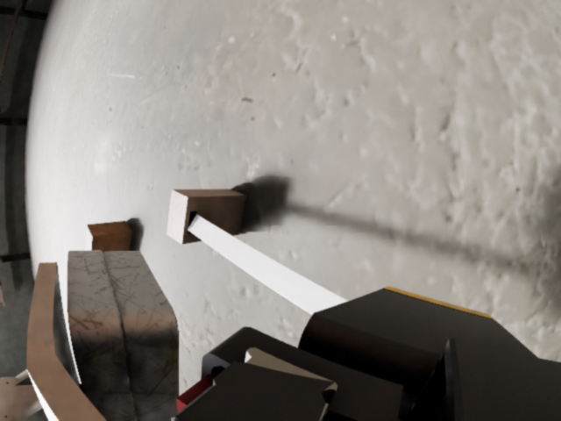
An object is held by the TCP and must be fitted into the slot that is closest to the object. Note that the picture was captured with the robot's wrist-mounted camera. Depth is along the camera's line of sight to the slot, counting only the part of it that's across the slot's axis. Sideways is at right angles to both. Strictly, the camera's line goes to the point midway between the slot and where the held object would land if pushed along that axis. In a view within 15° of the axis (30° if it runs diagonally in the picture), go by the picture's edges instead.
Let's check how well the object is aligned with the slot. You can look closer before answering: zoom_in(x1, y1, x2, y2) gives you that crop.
zoom_in(150, 180, 250, 280)
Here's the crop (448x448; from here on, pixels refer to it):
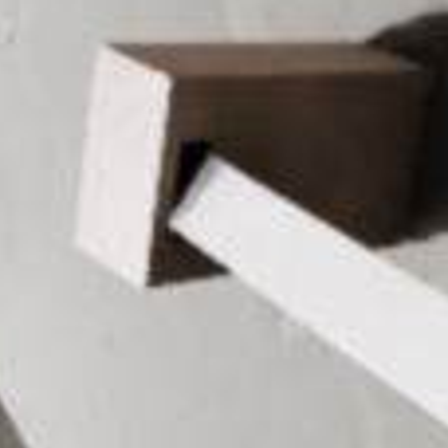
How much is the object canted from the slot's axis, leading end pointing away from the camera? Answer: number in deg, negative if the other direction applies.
9.6
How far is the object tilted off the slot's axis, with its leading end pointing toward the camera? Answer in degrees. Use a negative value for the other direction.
-9.6
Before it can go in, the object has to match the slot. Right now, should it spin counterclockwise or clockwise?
counterclockwise
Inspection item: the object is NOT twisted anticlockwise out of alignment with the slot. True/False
True
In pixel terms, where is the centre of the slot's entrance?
(189, 193)
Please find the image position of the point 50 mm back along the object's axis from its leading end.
(352, 296)
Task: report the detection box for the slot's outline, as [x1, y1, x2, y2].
[167, 139, 212, 247]
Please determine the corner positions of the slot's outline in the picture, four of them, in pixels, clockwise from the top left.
(181, 141), (212, 139), (198, 242), (167, 247)
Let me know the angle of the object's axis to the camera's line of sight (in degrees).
32.9 degrees
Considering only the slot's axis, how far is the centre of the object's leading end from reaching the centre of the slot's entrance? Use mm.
0.9 mm
